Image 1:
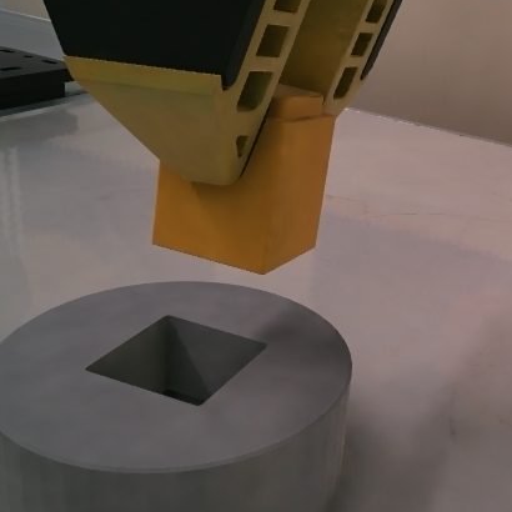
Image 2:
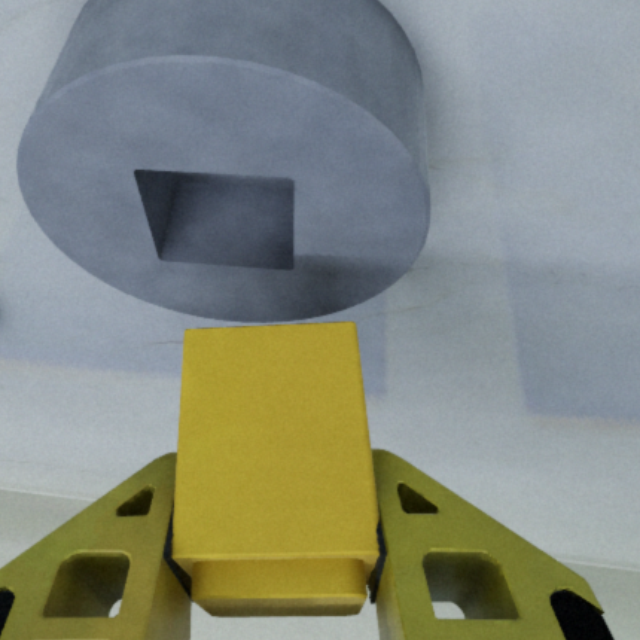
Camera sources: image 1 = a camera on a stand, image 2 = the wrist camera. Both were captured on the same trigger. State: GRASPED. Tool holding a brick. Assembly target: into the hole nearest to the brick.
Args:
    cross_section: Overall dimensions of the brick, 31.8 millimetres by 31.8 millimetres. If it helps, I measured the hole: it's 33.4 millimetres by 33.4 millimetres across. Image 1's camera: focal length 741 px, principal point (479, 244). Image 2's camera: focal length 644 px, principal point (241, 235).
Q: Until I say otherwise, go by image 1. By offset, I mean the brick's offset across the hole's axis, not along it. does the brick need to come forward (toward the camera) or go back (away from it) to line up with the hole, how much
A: forward, 9 mm

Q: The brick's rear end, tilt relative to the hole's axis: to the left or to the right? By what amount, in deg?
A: Right, 5°

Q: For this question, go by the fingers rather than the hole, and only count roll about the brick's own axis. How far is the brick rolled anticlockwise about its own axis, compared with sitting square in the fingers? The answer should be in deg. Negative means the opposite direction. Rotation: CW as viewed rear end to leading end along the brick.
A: +1

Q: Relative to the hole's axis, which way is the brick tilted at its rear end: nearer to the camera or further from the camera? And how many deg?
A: Further, 6°

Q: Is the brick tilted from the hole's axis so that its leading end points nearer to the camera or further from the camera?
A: Nearer

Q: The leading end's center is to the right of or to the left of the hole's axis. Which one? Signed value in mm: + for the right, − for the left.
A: +14

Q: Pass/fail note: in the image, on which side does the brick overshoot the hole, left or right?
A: Right
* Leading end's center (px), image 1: (238, 245)
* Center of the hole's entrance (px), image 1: (181, 356)
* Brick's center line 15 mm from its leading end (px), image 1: (245, 192)
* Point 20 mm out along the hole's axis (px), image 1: (182, 290)
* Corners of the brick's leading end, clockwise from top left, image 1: (149, 243), (217, 219), (316, 247), (263, 275)
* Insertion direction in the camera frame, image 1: [-0.16, 0.91, 0.38]
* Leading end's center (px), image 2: (273, 361)
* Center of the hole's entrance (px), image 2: (219, 223)
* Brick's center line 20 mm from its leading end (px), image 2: (276, 461)
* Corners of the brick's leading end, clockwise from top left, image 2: (183, 328), (356, 320), (349, 389), (206, 394)
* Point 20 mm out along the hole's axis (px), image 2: (204, 300)
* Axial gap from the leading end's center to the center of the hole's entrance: 29 mm
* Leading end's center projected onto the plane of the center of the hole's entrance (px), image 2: (286, 245)
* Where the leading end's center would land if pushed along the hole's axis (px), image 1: (234, 337)
